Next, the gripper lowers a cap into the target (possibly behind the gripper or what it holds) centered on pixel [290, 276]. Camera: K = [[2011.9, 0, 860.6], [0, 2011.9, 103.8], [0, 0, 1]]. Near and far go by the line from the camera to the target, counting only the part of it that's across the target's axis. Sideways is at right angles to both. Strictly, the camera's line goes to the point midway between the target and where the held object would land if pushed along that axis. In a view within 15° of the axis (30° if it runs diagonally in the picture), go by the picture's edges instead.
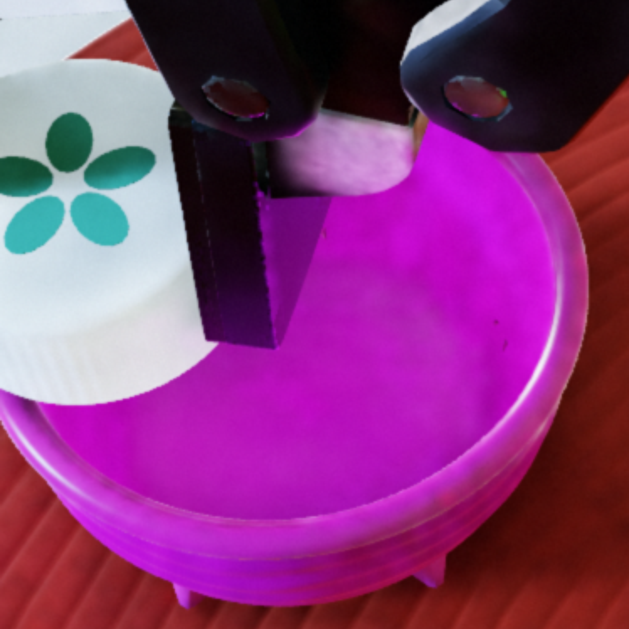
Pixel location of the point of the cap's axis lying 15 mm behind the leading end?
(70, 191)

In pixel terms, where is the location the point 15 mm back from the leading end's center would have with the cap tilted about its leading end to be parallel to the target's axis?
(75, 178)

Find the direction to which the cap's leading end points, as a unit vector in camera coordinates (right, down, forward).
[-0.13, 0.55, 0.83]

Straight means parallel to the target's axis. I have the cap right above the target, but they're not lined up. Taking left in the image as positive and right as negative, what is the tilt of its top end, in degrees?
2°

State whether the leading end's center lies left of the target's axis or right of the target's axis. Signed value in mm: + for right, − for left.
-17.5

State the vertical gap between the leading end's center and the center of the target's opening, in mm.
2.9 mm

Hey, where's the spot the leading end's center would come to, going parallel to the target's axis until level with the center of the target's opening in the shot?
(104, 286)

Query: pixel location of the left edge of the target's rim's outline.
(6, 336)

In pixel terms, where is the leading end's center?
(99, 269)

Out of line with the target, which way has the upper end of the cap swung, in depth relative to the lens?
Toward the lens

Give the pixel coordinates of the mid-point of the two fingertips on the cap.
(99, 228)
